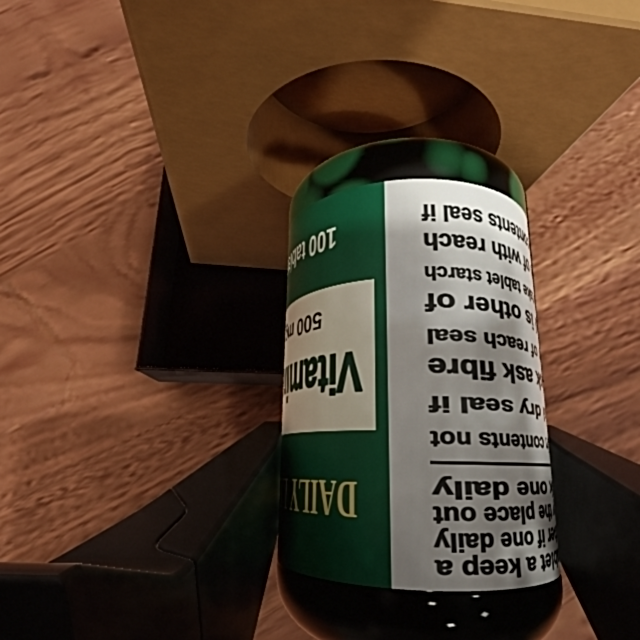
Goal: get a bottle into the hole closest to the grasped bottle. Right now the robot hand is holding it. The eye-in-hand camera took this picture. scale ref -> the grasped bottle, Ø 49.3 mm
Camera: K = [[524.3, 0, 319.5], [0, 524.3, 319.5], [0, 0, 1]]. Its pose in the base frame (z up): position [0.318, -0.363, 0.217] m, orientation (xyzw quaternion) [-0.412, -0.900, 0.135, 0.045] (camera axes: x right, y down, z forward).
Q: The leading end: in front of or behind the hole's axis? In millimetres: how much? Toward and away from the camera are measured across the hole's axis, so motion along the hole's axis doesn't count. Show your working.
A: Leading end at [402, 193], hole at [370, 153]
Gap along the axis ≈ 3.2 mm
Pushed straight in, it lands at [402, 180]
Its miss has a component of 29.0 px away from the viewer
Scale that way ≈ 2.63 px/mm
Offset = 29.0 / 2.63 = 11.0 mm
So: 11.0 mm behind
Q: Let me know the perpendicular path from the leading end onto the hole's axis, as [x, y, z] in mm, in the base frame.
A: [4.9, -5.9, 10.3]
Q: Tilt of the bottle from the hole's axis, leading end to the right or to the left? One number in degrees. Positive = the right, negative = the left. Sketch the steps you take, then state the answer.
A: Leading end at [402, 193]
50 mm back along its center line: [409, 425]
If it were straight, that would be at [406, 425]
The difference has a component of 2.4 px to the right
At about 5.23 px/mm, that's 2.4 / 5.23 = 0.5 mm
Its back end leans asin(0.5 / 50) = 1° that way, so its leading end points to the left
So: -1
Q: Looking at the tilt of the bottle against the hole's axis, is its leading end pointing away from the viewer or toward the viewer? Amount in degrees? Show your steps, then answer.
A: If it were straight, the bottle would be seen about 60° from end-on
It's seen about 61° from end-on
Its back end leans 61 - 60 = 1° away from the viewer, so its leading end points toward the viewer
So: 1° toward
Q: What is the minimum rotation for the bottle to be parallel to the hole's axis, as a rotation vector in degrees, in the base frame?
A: [1, -1, -1]
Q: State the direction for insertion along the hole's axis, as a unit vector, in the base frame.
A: [-0.77, -0.64, 0.00]
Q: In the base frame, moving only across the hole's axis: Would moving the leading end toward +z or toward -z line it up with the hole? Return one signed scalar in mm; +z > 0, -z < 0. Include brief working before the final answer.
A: Move to the right ≈ -6.6 mm, along [-0.63, 0.77, 0.10]
Move away from the viewer ≈ -11.0 mm, along [-0.06, 0.08, -1.00]
z: -6.6 × 0.1 + -11.0 × -1.0 = 10.3 mm
So: 10.3
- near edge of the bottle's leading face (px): [405, 130]
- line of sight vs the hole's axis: 56°
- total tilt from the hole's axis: 1°
